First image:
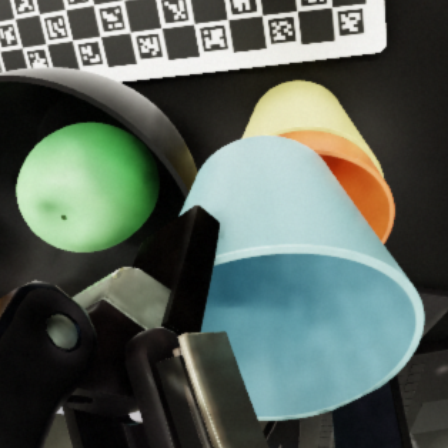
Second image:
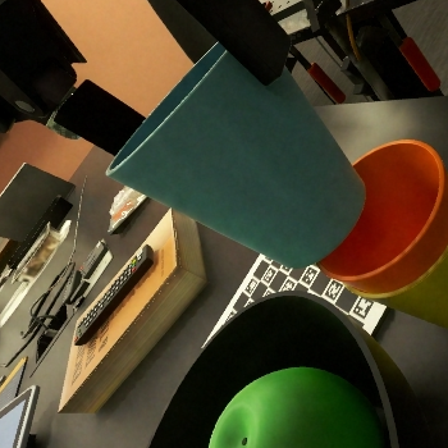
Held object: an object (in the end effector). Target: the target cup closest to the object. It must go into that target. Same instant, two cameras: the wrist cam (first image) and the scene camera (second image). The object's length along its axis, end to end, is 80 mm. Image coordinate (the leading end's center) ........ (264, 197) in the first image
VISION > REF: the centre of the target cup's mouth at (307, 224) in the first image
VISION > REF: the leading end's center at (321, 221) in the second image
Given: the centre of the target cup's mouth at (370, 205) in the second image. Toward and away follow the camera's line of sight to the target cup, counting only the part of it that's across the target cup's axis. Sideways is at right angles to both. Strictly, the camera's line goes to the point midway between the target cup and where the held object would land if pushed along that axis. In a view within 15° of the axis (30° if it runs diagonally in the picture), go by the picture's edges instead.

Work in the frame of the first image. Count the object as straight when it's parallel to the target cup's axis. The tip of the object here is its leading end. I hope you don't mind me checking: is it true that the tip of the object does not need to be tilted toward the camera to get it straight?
No
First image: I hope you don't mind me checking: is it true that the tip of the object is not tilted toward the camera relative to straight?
Yes
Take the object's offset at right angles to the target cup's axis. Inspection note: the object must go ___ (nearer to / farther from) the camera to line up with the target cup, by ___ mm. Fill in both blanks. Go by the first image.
Farther from, 19.6 mm
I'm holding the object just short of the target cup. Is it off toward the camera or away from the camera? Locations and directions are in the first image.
It's off toward the camera.
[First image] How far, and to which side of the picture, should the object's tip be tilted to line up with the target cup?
4.7° to the right
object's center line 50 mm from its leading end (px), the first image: (272, 280)
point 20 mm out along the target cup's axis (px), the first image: (310, 255)
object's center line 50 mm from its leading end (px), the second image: (242, 151)
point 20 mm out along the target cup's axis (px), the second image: (343, 181)
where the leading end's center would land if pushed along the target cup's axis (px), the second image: (328, 226)
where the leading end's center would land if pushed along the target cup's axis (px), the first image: (264, 190)
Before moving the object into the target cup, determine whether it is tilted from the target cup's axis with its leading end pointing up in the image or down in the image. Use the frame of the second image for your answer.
down
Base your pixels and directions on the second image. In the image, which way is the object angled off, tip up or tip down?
Tip down
